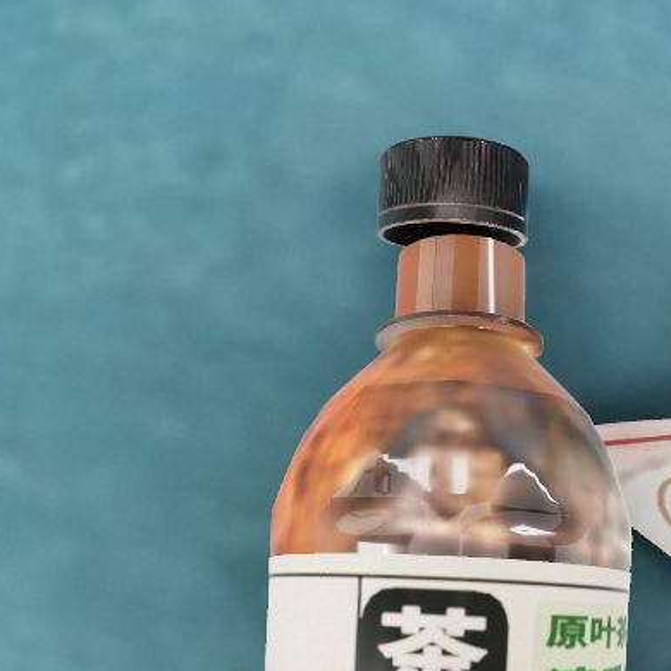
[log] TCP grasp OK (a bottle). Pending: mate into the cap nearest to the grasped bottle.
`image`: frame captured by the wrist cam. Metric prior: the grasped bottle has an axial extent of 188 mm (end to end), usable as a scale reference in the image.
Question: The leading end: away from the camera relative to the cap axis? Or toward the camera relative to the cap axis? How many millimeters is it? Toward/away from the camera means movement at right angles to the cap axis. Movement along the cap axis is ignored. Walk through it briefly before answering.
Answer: Leading end at [461, 262], cap at [451, 238]
Gap along the axis ≈ 4.8 mm
Pushed straight in, it lands at [462, 239]
Its miss has a component of 0.5 px away from the camera
Scale that way ≈ 1.06 px/mm
Offset = 0.5 / 1.06 = 0.5 mm
=> Away, 0.5 mm
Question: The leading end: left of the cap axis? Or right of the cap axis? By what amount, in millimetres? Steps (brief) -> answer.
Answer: Leading end at [461, 262], cap at [451, 238]
Gap along the axis ≈ 4.8 mm
Pushed straight in, it lands at [462, 239]
Its miss has a component of 11.0 px right
Scale that way ≈ 5.07 px/mm
Offset = 11.0 / 5.07 = 2.2 mm
=> Right, 2.2 mm
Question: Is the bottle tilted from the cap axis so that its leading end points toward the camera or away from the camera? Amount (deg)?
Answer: Away, 14°
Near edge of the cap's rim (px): [451, 222]
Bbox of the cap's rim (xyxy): [383, 221, 521, 251]
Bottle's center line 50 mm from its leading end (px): [452, 512]
